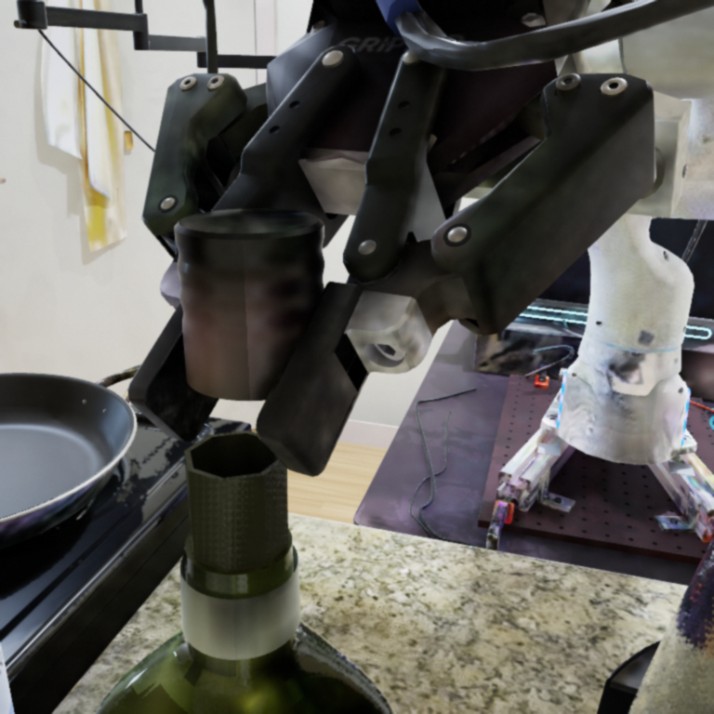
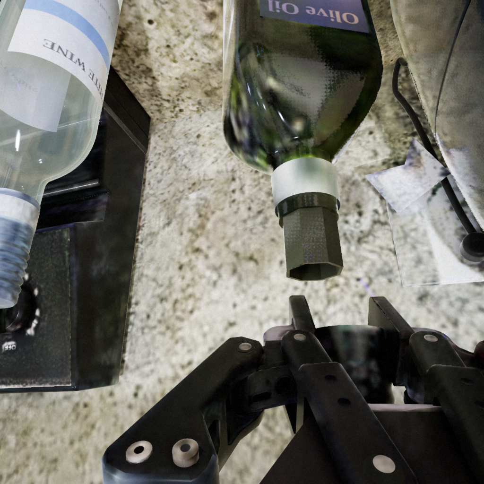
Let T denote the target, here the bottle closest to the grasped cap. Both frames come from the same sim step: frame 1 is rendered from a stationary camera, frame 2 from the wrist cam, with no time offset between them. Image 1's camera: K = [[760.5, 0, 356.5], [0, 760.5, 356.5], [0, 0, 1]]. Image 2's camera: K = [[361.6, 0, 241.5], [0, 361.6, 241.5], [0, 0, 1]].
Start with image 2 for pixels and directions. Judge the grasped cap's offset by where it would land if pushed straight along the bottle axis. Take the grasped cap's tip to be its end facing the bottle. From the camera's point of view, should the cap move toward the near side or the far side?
Toward the near side.
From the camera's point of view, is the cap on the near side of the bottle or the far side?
The far side.
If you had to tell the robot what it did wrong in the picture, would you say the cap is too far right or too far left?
I'd say it's too far right.
